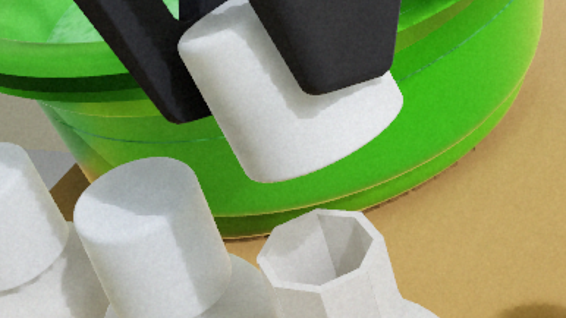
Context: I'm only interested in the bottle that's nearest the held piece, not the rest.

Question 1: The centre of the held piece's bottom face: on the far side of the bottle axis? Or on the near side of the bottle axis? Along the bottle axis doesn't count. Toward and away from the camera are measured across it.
Far side
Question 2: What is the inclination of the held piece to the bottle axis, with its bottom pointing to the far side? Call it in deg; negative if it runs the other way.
-15
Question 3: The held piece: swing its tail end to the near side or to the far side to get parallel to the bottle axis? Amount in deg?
Near side, 15°
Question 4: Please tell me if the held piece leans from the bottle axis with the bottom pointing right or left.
Right
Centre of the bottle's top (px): (317, 248)
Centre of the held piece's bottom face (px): (323, 136)
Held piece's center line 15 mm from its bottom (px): (275, 49)
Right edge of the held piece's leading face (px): (402, 96)
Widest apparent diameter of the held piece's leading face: 174 px
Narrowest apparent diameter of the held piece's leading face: 55 px
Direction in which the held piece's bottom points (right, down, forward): [0.51, 0.84, 0.20]
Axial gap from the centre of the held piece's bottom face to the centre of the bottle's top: 19 mm
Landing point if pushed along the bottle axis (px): (352, 235)
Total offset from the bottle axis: 6 mm
